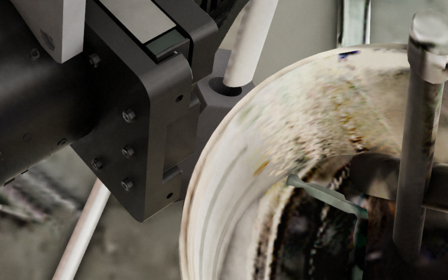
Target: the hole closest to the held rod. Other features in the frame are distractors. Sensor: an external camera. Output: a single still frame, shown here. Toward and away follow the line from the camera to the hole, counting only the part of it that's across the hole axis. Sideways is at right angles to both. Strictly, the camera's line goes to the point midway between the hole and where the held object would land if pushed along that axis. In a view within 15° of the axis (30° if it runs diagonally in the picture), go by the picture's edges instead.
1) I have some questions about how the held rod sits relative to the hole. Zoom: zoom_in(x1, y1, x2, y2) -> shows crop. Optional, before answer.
zoom_in(170, 0, 330, 160)
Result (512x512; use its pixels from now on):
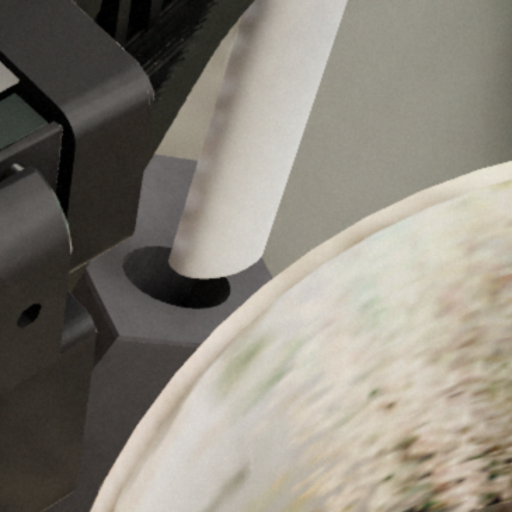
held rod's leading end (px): (214, 260)
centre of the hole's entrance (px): (177, 277)
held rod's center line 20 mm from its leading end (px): (251, 145)
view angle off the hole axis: 58°
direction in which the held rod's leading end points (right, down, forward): [-0.21, 0.64, 0.74]
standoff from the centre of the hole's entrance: 7 mm

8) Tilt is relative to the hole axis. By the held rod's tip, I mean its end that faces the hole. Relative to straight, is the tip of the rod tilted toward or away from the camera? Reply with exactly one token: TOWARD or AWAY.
AWAY

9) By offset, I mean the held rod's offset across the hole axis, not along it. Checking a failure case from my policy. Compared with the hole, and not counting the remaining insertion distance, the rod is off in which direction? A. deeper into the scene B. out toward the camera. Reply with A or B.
B

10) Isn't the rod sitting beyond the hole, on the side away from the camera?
No

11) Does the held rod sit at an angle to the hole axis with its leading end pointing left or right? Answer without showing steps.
right
